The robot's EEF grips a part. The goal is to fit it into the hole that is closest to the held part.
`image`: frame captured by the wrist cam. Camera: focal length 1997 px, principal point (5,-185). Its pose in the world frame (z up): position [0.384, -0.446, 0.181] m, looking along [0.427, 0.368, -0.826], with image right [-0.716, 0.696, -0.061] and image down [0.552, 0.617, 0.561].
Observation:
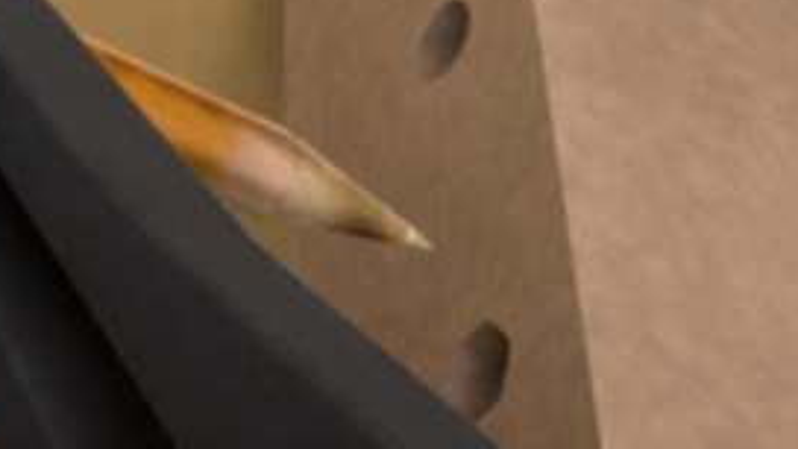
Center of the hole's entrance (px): (476,375)
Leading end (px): (435,249)
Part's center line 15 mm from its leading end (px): (274,173)
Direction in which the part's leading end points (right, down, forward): [0.88, 0.44, 0.18]
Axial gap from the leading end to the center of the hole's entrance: 10 mm
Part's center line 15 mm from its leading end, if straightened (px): (274,179)
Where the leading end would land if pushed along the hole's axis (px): (536,293)
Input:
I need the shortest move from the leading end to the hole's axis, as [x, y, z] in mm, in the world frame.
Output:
[8.4, 2.8, 1.9]
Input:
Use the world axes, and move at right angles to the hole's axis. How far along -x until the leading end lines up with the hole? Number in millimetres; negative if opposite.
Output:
-8
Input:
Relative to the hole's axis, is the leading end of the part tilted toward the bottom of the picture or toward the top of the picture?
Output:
Down
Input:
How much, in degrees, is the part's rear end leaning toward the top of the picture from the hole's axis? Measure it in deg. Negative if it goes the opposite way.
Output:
2
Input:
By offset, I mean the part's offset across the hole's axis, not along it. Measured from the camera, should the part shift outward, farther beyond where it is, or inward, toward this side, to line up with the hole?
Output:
Outward
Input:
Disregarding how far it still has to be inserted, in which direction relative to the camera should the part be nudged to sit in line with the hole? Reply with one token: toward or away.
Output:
away
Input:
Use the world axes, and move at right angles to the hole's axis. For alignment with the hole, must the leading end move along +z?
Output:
Yes
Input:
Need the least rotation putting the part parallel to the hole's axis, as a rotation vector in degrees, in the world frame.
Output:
[-2, -1, 0]
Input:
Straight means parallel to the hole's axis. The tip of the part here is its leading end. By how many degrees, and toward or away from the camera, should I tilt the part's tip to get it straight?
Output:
2 degrees, away from the camera.
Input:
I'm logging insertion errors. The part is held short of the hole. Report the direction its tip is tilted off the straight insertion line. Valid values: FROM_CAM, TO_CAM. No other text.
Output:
TO_CAM
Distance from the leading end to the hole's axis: 9 mm
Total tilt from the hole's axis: 2°
